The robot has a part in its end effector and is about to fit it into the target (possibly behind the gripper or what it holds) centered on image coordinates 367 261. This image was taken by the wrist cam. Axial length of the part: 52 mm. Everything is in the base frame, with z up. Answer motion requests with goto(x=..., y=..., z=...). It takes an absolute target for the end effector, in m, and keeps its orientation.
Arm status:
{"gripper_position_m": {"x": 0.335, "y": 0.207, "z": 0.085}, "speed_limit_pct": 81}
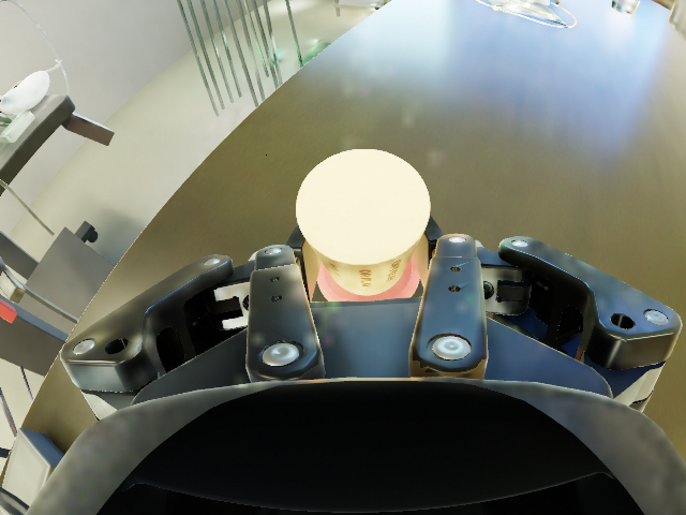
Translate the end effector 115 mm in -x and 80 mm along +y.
goto(x=0.220, y=0.287, z=0.085)
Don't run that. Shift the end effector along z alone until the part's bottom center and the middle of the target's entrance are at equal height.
goto(x=0.335, y=0.207, z=0.077)
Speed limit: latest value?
81%
